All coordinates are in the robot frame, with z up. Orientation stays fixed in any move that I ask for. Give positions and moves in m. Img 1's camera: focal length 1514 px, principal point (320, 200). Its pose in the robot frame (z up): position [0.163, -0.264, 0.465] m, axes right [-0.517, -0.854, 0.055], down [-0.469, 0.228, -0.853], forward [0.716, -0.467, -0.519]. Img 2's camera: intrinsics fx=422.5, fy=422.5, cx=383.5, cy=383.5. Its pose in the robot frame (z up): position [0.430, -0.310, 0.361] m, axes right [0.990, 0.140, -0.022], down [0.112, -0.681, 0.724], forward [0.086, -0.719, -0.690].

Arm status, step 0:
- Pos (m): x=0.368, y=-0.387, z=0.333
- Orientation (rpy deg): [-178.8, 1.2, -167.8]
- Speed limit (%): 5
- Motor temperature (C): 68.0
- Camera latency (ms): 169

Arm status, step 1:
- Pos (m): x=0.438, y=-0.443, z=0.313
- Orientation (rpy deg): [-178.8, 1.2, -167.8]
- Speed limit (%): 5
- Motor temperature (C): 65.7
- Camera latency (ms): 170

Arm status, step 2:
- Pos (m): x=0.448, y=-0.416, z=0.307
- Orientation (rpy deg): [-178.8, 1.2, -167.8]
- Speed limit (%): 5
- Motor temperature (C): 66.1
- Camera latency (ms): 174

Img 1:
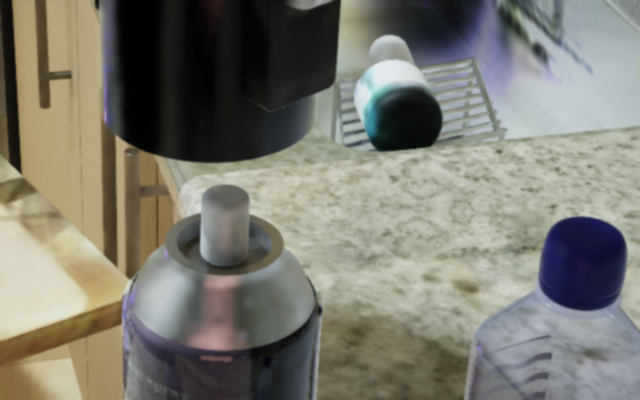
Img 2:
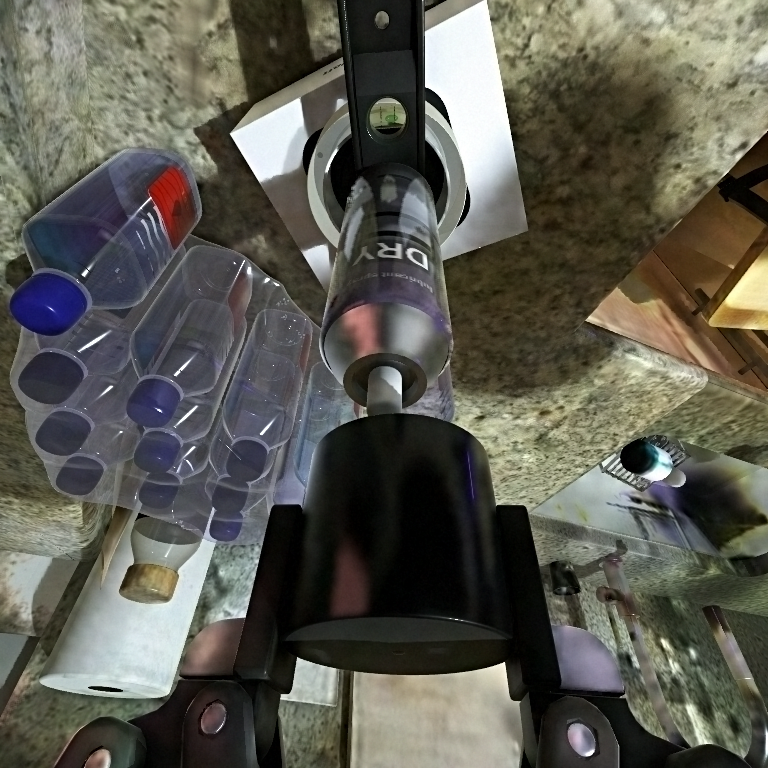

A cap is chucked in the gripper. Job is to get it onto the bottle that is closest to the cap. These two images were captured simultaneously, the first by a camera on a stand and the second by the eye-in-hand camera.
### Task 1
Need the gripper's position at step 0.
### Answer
x=0.368, y=-0.387, z=0.333
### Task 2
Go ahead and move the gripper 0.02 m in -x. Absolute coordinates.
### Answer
x=0.428, y=-0.416, z=0.307
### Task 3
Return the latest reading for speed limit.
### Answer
5%
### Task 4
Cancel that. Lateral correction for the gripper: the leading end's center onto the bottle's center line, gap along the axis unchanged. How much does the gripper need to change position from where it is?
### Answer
x=-0.005, y=-0.002, z=0.000
